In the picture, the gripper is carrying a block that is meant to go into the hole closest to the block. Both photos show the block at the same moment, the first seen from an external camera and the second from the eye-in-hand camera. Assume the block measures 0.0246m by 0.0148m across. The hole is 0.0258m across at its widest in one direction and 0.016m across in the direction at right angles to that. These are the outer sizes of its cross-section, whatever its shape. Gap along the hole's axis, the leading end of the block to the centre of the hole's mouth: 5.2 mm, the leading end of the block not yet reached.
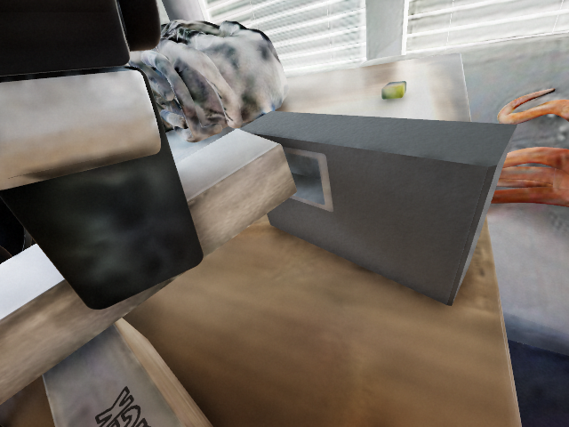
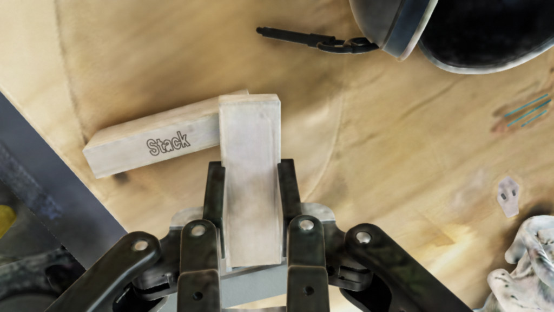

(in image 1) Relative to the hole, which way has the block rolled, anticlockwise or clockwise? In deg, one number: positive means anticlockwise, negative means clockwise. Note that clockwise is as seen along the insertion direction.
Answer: +1.5
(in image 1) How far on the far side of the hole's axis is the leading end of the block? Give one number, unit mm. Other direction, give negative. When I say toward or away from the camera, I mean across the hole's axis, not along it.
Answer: -3.4
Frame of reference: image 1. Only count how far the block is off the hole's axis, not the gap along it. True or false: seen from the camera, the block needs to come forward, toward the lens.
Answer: False
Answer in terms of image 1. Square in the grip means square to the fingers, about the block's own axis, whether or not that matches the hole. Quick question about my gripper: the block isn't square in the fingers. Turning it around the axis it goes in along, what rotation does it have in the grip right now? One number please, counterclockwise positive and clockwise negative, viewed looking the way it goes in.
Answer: 2.8°
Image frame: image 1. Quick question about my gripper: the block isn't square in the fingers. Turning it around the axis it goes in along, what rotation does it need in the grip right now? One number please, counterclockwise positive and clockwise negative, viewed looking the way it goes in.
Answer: -2.8°
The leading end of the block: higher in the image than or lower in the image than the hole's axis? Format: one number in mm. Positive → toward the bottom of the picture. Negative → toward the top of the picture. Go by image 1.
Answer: -7.9
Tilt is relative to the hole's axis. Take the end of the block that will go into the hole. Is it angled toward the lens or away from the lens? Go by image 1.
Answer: Toward the lens
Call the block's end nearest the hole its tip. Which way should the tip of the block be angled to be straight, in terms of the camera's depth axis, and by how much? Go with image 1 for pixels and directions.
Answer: Away from the camera, 13.3°
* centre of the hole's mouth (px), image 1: x=288, y=174
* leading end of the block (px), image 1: x=266, y=157
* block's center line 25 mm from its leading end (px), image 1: x=190, y=206
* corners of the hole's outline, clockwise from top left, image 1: x=253, y=146, x=317, y=158, x=325, y=205, x=266, y=186
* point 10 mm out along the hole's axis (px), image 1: x=266, y=192
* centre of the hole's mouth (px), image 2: x=251, y=255
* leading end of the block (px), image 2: x=253, y=257
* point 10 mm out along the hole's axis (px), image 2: x=246, y=239
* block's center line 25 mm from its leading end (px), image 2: x=251, y=208
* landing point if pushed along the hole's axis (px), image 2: x=255, y=266
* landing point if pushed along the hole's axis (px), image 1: x=278, y=149
